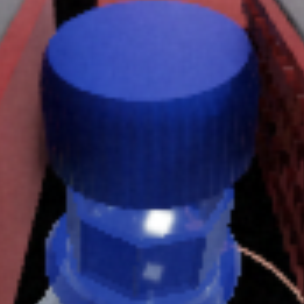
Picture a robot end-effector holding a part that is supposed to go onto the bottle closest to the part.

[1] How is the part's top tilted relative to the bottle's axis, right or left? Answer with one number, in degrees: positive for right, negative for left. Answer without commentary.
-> -5
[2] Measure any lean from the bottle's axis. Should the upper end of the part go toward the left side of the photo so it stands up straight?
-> No
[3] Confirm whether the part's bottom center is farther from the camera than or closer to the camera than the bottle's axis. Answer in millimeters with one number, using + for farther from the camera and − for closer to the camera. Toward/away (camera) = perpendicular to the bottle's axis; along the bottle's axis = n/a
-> +3
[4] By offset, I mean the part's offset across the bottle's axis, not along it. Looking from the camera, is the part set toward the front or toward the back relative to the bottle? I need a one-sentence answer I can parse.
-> It is set toward the back.
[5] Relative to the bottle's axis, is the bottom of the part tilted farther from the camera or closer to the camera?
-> closer
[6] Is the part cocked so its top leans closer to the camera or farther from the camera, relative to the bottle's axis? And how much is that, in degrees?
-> 3 degrees farther
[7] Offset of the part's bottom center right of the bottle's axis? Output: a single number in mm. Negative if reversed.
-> -1
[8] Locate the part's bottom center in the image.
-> (150, 139)
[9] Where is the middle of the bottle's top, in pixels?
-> (150, 184)
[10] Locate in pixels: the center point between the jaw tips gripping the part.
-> (148, 53)
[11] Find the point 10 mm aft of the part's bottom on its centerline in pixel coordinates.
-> (149, 81)
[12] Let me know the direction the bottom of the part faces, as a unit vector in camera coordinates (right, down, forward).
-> [0.04, 0.89, 0.46]
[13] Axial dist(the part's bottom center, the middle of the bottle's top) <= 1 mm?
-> no
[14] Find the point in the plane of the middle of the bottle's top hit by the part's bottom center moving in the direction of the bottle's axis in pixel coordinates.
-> (147, 171)
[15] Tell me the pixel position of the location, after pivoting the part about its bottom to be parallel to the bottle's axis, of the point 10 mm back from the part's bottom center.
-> (155, 84)
